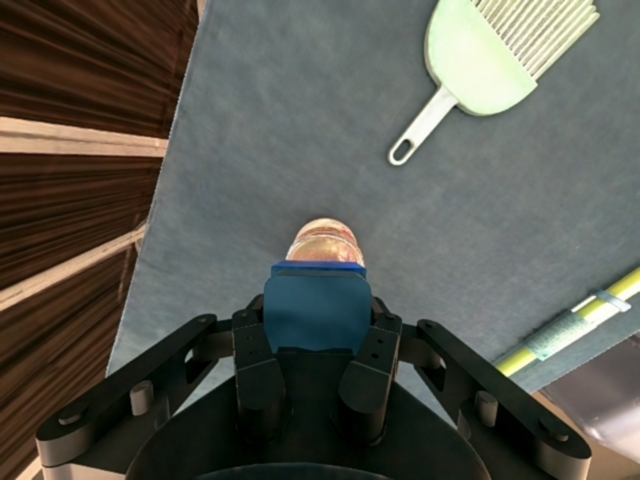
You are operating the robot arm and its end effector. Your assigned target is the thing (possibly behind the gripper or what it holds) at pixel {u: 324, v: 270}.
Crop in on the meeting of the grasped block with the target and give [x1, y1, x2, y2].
[200, 130, 460, 390]
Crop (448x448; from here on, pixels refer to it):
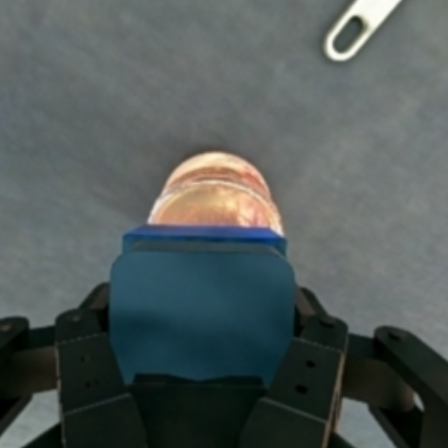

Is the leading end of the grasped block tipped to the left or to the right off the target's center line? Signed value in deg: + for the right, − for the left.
0

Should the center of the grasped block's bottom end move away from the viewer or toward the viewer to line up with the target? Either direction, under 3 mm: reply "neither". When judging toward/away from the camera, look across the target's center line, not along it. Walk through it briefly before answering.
Leading end at (204, 289), target at (214, 242)
Gap along the axis ≈ 41.6 mm
Pushed straight on, it lands at (207, 244)
Its miss has a component of 1.8 px away from the viewer
Scale that way ≈ 1.44 px/mm
Offset = 1.8 / 1.44 = 1.2 mm
Final answer: neither

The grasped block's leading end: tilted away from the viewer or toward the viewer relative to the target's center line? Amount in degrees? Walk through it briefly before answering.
Leading end at (204, 289)
50 mm back along its center line: (201, 334)
If it were straight, that would be at (198, 383)
The difference has a component of 40.2 px toward the viewer
At about 2.14 px/mm, that's 40.2 / 2.14 = 18.8 mm
Its back end leans asin(18.8 / 50) = 22° that way, so its leading end points away from the viewer
Final answer: Away, 22°

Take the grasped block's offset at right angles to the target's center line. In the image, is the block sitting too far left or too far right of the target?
Left
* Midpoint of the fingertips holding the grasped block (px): (203, 295)
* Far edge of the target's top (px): (211, 298)
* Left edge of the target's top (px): (145, 239)
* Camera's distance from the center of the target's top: 20.4 cm
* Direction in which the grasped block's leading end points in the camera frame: [0.02, 0.00, 1.00]
